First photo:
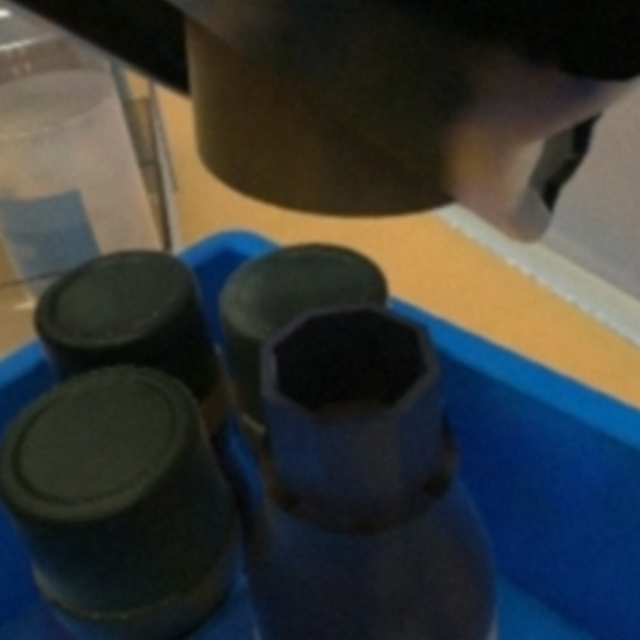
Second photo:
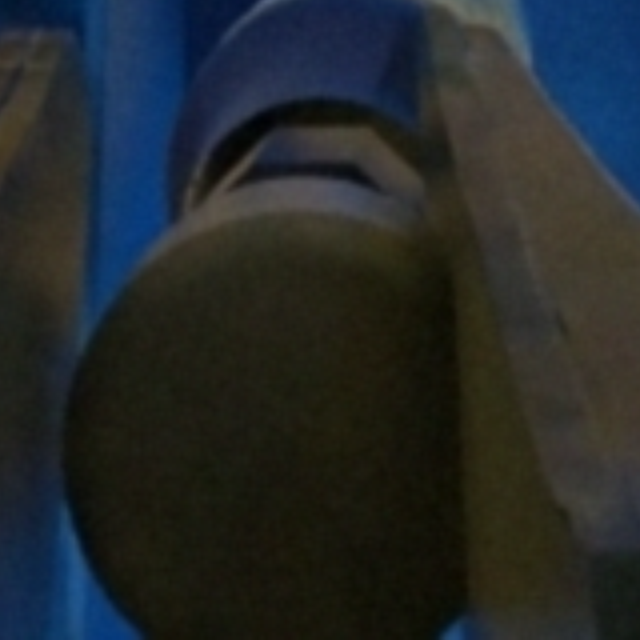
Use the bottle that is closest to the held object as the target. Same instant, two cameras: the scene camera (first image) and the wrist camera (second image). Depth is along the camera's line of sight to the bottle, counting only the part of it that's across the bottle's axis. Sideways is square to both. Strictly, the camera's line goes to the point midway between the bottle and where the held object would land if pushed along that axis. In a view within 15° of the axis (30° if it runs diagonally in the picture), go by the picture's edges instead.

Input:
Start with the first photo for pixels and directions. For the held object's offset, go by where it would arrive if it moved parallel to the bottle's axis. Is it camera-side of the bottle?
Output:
Yes.
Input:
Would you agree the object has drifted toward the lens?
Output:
Yes
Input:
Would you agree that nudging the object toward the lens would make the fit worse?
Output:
Yes
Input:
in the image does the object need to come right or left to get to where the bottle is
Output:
left
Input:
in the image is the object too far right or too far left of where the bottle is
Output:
too far right
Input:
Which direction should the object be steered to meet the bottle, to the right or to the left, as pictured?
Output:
It should be steered to the left.
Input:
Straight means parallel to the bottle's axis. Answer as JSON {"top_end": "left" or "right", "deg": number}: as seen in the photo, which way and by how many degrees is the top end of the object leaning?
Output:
{"top_end": "right", "deg": 7.1}
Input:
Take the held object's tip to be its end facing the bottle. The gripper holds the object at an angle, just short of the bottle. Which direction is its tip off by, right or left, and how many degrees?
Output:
Left, 7.1 degrees
